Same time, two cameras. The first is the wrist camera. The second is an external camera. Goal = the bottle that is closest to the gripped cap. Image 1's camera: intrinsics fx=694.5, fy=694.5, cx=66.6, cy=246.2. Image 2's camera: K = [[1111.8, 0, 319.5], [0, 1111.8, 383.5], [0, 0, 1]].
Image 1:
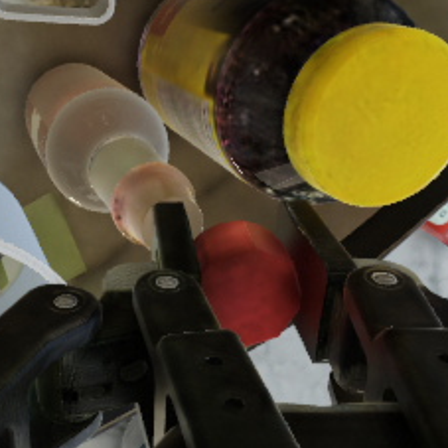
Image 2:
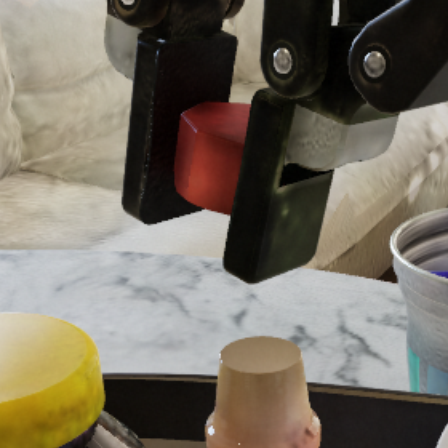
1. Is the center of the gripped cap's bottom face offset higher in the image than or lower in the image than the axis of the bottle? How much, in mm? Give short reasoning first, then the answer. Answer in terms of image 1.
Leading end at (232, 268), bottle at (172, 227)
Gap along the axis ≈ 37.1 mm
Pushed straight on, it lands at (183, 216)
Its miss has a component of 10.4 px toward the top of the picture
Scale that way ≈ 3.34 px/mm
Offset = 10.4 / 3.34 = 3.1 mm
So: 3.1 mm higher
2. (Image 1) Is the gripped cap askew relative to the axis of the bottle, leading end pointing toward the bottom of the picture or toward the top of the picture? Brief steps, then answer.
Leading end at (232, 268)
10 mm back along its center line: (241, 290)
If it were straight, that would be at (249, 286)
The difference has a component of 3.5 px toward the bottom of the picture
At about 4.15 px/mm, that's 3.5 / 4.15 = 0.8 mm
Its tail end leans asin(0.8 / 10) = 5° that way, so its leading end points toward the top of the picture
So: up
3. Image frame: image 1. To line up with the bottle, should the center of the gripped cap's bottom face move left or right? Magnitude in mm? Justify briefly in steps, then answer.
Leading end at (232, 268), bottle at (172, 227)
Gap along the axis ≈ 37.1 mm
Pushed straight on, it lands at (183, 216)
Its miss has a component of 10.1 px right
Scale that way ≈ 3.43 px/mm
Offset = 10.1 / 3.43 = 2.9 mm
So: 2.9 mm left
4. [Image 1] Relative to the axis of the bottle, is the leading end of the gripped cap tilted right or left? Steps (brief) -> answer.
Leading end at (232, 268)
10 mm back along its center line: (241, 290)
If it were straight, that would be at (249, 286)
The difference has a component of 7.8 px left
At about 4.34 px/mm, that's 7.8 / 4.34 = 1.8 mm
Its tail end leans asin(1.8 / 10) = 10° that way, so its leading end points right
So: right
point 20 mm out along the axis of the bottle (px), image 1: (195, 253)
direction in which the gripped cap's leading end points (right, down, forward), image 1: [0.03, -0.45, 0.89]
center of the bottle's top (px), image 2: (260, 353)
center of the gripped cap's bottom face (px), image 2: (234, 191)
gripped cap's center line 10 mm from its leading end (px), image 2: (242, 145)
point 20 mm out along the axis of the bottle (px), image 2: (258, 269)
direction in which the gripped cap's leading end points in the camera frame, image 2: [-0.19, 0.83, 0.52]
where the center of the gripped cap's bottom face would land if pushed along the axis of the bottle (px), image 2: (241, 354)
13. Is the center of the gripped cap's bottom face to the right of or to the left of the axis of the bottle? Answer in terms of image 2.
left
